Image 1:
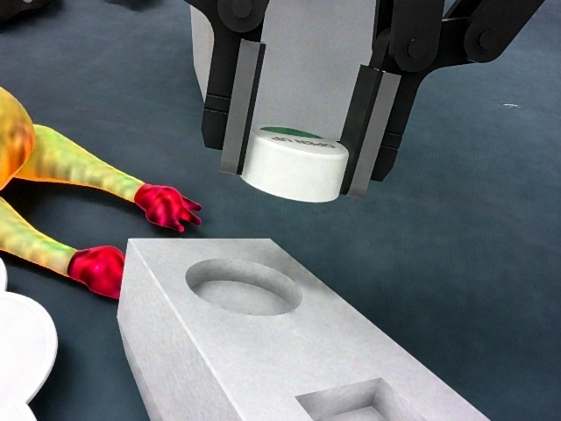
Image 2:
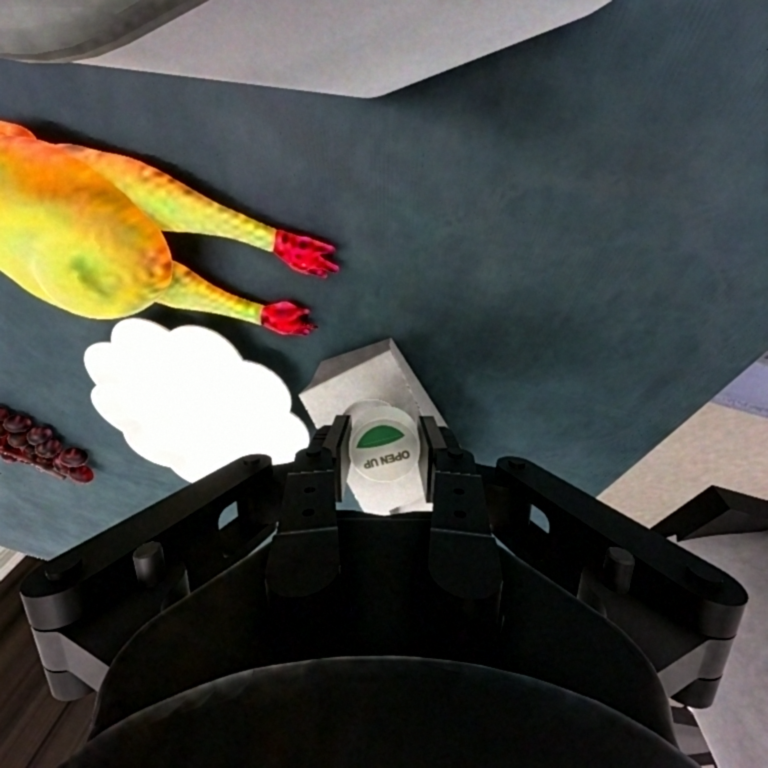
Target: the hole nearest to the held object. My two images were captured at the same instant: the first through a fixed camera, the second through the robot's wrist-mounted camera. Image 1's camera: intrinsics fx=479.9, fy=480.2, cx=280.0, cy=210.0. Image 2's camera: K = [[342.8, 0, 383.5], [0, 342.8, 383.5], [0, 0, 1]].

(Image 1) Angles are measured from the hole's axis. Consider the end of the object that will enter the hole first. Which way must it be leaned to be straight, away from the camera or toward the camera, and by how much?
Toward the camera, 4°

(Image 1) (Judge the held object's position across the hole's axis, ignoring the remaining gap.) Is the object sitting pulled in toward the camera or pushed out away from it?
Pushed out away from the camera, 8.5 mm.

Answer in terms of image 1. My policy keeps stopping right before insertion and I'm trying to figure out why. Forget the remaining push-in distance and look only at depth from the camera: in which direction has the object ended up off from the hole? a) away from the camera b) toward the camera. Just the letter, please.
a

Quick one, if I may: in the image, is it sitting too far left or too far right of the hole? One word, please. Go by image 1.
right

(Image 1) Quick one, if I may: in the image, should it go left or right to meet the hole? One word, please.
left

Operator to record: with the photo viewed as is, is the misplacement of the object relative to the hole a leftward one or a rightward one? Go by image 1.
Rightward
